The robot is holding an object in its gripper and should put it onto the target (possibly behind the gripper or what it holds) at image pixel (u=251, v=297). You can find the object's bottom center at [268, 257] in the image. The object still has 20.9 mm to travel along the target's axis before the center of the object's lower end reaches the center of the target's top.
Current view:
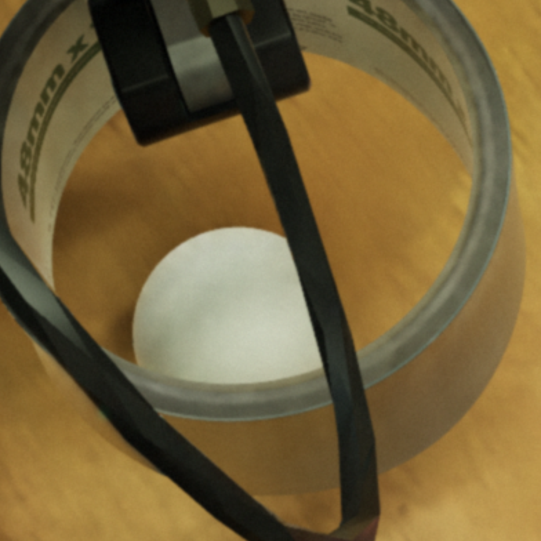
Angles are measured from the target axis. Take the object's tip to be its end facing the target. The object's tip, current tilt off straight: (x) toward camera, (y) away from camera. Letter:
y
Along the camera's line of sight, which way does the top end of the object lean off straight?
Toward the camera
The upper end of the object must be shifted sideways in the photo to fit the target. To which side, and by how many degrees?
Right, 13°
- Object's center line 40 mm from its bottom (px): [238, 181]
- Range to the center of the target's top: 63.9 cm
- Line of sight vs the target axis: 22 degrees
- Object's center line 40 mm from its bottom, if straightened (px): [298, 172]
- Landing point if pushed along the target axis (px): [253, 297]
